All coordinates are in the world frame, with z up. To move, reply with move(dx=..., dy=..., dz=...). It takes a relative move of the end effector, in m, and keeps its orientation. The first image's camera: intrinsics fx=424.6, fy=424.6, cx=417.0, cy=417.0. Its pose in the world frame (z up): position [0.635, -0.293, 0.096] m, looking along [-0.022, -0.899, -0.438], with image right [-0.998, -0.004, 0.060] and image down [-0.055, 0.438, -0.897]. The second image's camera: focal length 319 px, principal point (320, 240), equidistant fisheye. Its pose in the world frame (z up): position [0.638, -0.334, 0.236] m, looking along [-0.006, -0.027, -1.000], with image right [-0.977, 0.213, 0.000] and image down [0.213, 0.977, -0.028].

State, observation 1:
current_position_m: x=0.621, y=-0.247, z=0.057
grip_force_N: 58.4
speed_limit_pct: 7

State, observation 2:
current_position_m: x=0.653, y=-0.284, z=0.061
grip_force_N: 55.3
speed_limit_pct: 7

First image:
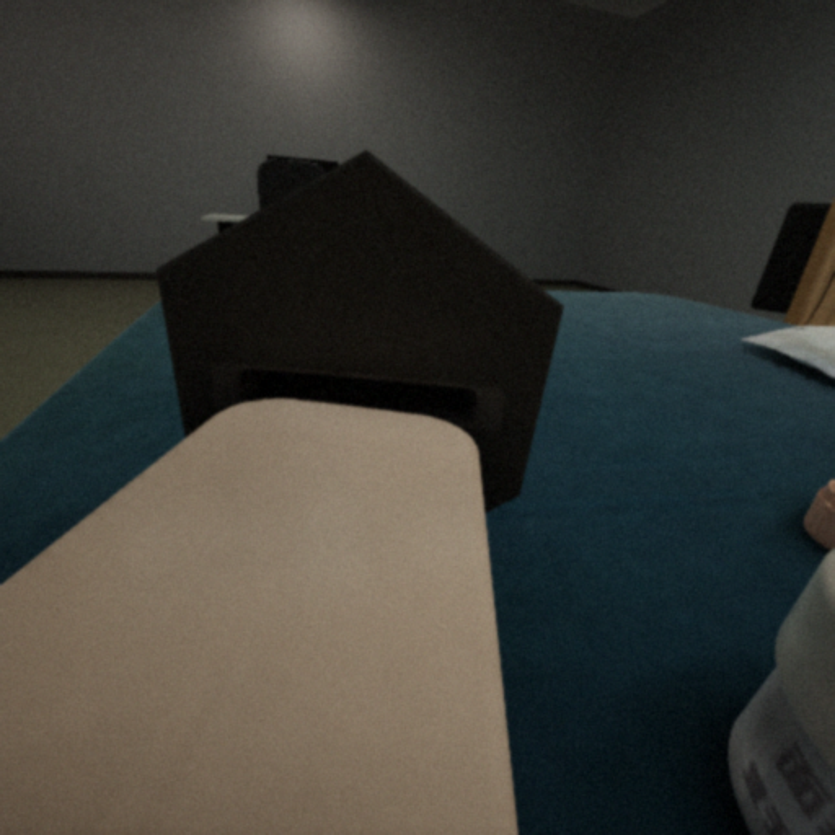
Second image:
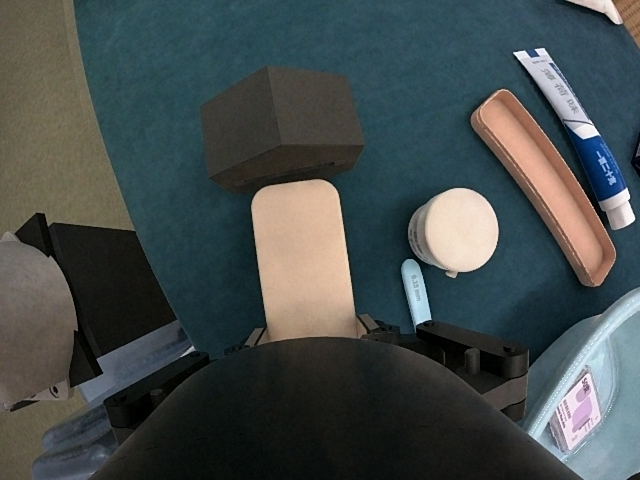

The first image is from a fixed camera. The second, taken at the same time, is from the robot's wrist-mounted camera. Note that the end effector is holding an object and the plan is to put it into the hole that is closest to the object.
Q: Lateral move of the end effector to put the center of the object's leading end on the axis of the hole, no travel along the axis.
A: move(dx=0.000, dy=0.000, dz=0.002)
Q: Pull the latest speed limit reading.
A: 7%
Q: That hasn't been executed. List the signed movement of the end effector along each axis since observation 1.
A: x=0.032, y=-0.037, z=0.004
